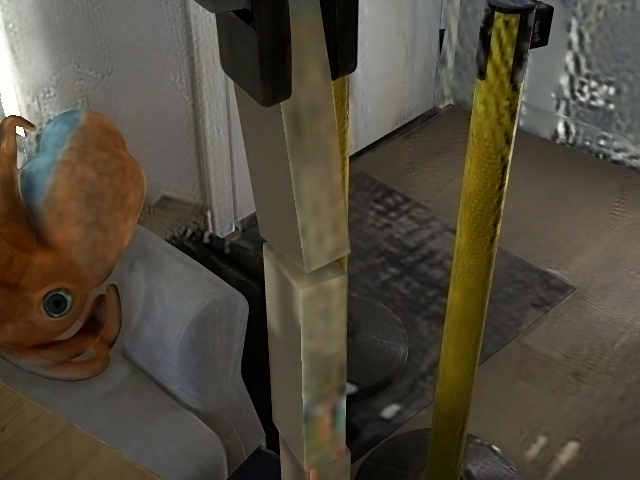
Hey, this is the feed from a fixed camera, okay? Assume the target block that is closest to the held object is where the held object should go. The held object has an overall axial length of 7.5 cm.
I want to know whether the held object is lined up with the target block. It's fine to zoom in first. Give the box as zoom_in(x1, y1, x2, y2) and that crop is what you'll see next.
zoom_in(210, 50, 490, 330)
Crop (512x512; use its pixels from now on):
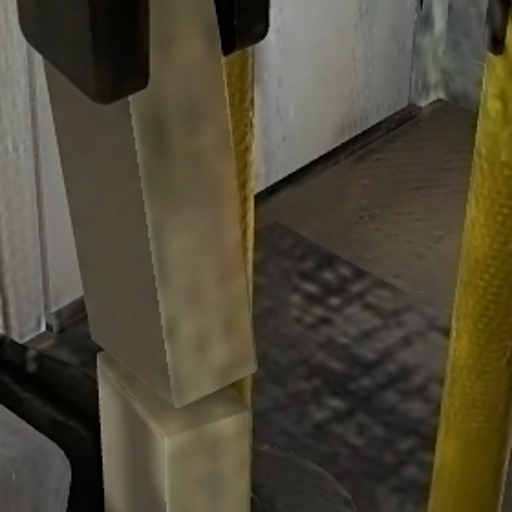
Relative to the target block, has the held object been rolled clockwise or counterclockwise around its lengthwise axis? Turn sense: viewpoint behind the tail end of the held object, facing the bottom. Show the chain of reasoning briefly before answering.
Across its bottom, its midline runs from [131, 374] to [213, 337]
Matched to the target block, that would run from [129, 372] to [215, 339]
So it's rolled about 6° counterclockwise
Answer: Counterclockwise
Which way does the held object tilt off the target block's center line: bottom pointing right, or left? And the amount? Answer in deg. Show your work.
Bottom at [173, 355]
30 mm back along its center line: [150, 184]
If it were straight, that would be at [169, 186]
The difference has a component of 19.2 px left
At about 6.98 px/mm, that's 19.2 / 6.98 = 2.8 mm
Its tail end leans asin(2.8 / 30) = 5° that way, so its bottom points right
Answer: Right, 5 degrees
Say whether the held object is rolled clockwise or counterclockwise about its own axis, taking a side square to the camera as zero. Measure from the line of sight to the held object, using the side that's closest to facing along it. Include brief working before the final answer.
Across its bottom, its midline runs from [131, 374] to [213, 337]
Square to the camera, that would run from [124, 361] to [221, 349]
So it's rolled about 29° counterclockwise
Answer: Counterclockwise
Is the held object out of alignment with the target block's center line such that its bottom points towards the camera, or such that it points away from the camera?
Towards
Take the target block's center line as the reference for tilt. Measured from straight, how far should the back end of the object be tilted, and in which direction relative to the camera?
2°, toward the camera
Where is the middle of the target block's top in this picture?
[172, 379]
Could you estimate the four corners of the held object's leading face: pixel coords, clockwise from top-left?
[90, 340], [169, 304], [259, 371], [176, 411]
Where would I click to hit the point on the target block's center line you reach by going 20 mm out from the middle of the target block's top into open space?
[170, 272]
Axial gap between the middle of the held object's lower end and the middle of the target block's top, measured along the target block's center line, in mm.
4.6 mm
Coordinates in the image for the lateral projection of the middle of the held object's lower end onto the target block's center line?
[171, 355]
